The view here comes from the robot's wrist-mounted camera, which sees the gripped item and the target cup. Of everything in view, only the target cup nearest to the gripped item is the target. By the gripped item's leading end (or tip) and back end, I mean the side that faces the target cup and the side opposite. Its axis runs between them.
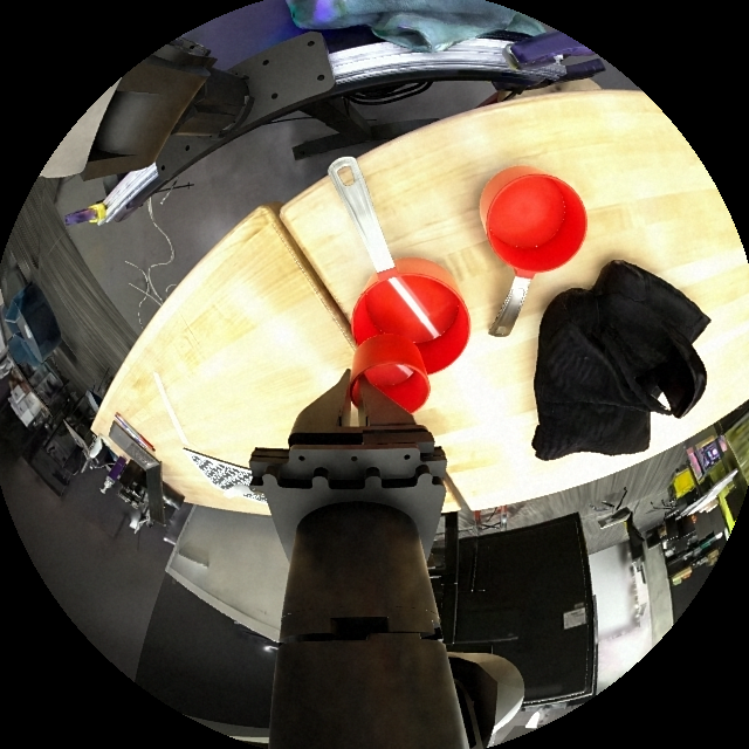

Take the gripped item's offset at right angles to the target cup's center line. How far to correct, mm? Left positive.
-14.9 mm
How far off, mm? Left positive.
14.9 mm
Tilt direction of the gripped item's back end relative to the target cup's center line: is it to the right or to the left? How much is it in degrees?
10° right
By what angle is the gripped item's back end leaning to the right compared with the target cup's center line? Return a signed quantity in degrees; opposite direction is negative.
10
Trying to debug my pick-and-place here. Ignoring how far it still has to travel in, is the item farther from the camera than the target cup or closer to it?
Farther
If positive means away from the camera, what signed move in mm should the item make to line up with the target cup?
-22.7 mm
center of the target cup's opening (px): (410, 331)
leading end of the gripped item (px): (386, 361)
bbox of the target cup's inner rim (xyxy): [354, 276, 468, 374]
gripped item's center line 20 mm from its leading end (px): (388, 378)
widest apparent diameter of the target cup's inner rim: 114 px
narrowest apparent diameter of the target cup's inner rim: 99 px
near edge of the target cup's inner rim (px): (417, 276)
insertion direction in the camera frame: [0.14, -0.64, 0.76]
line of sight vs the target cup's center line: 31°
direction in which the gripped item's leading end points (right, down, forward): [-0.03, -0.65, 0.76]
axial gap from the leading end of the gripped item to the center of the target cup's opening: 9.1 mm
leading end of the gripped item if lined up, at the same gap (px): (410, 337)
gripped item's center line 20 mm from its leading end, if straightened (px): (383, 378)
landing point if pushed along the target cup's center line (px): (387, 353)
